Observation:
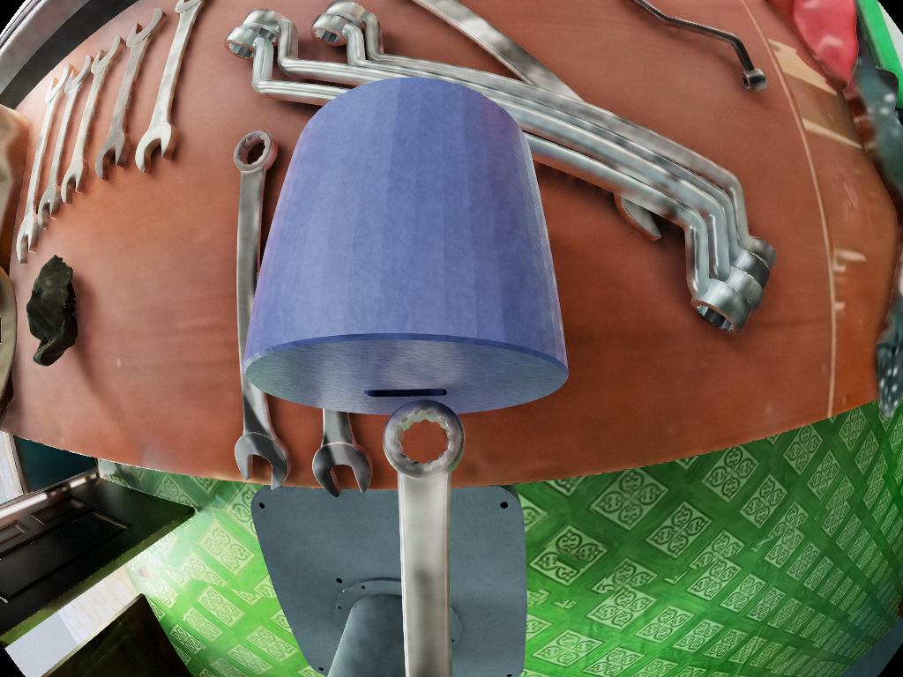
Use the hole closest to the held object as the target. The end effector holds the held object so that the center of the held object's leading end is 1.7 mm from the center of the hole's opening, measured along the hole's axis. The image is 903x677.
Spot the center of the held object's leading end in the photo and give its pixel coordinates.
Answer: [423, 401]
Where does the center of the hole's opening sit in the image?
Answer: [405, 393]
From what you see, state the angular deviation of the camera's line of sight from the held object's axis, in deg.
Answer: 72°
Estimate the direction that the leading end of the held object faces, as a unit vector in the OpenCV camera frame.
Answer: [-0.03, -0.89, 0.46]
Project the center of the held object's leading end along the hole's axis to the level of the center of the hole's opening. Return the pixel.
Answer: [423, 392]
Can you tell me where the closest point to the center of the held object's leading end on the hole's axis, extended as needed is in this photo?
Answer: [405, 401]
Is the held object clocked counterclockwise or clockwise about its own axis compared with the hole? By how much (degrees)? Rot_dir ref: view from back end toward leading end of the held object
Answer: Clockwise, 2°
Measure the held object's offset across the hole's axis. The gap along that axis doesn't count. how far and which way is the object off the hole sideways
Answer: 3.5 mm right
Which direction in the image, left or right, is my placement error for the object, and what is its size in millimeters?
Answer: Right, 3.5 mm
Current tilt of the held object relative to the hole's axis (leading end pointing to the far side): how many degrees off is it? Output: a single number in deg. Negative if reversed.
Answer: 7
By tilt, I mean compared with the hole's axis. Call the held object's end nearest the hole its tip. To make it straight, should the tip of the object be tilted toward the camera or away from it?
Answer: The tip should be tilted 7° toward the camera.
